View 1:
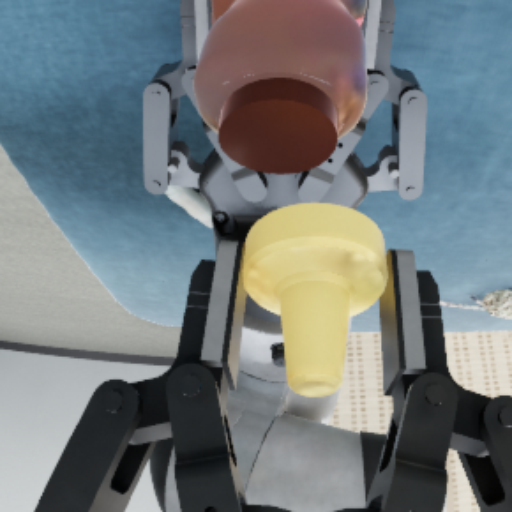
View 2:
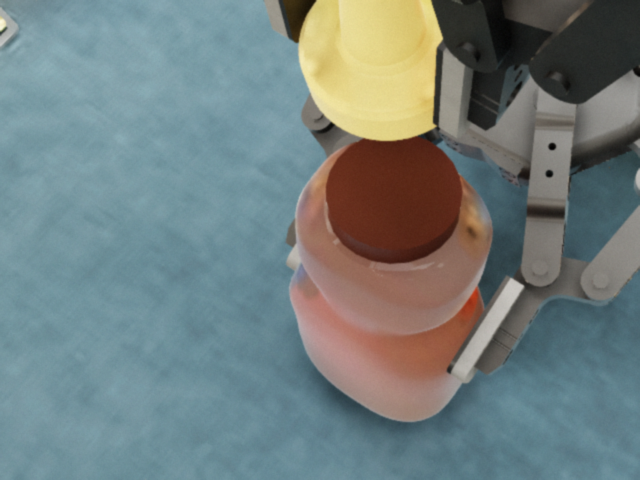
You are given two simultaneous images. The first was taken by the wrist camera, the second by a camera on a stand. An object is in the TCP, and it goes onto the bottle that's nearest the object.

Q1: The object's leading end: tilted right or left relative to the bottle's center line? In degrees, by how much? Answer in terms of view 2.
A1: 4° right
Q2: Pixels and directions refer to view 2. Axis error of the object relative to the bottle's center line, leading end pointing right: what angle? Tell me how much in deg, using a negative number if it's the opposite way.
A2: 4
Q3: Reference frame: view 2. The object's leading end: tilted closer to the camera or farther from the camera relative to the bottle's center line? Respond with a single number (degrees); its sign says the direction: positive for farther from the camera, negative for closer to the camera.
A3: 9
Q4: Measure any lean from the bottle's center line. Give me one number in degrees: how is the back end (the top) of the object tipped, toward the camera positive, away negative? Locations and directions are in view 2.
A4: +9°
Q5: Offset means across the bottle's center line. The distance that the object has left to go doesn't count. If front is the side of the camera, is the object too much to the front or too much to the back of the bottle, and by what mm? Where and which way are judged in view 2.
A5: Too much to the back, 18.9 mm.
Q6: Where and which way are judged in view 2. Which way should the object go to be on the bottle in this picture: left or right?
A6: right
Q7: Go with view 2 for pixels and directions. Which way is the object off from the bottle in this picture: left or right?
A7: left
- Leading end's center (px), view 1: (315,248)
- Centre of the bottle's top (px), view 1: (277,140)
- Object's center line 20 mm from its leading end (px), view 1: (314,306)
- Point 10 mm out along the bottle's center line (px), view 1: (276,167)
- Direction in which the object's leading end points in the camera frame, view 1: [0.00, -0.78, 0.63]
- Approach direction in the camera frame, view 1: [-0.01, -0.88, 0.48]
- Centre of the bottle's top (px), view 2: (393,188)
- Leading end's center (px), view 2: (389,65)
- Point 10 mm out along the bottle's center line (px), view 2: (395,169)
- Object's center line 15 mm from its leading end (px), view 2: (386,33)
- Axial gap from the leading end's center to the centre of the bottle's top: 28.6 mm
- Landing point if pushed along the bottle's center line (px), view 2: (387,129)
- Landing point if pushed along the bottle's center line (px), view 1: (315,169)
